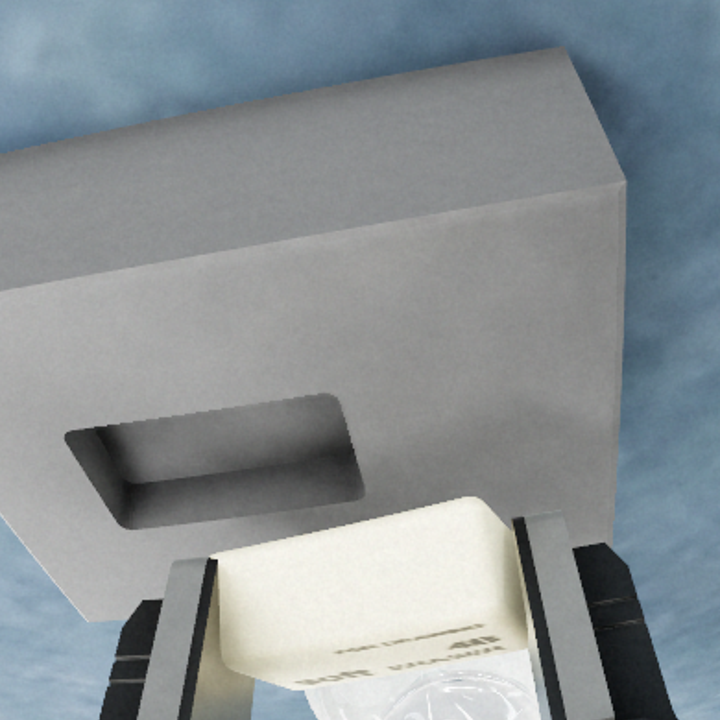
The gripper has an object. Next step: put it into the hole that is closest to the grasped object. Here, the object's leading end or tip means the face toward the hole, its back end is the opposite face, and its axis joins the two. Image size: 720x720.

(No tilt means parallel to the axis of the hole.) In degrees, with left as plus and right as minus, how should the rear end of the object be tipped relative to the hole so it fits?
+2°

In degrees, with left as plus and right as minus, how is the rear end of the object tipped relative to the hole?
-2°

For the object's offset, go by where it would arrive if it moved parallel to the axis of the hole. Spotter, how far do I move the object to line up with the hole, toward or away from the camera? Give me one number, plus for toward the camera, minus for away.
-2.9 mm

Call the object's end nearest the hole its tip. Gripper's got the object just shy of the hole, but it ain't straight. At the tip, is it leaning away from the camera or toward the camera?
Toward

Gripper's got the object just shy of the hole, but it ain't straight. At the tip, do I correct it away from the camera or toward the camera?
Away

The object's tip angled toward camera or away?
toward

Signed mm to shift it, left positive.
21.5 mm

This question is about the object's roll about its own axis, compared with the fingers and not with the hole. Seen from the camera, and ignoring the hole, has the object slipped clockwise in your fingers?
No

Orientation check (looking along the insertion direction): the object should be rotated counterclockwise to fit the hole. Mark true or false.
False
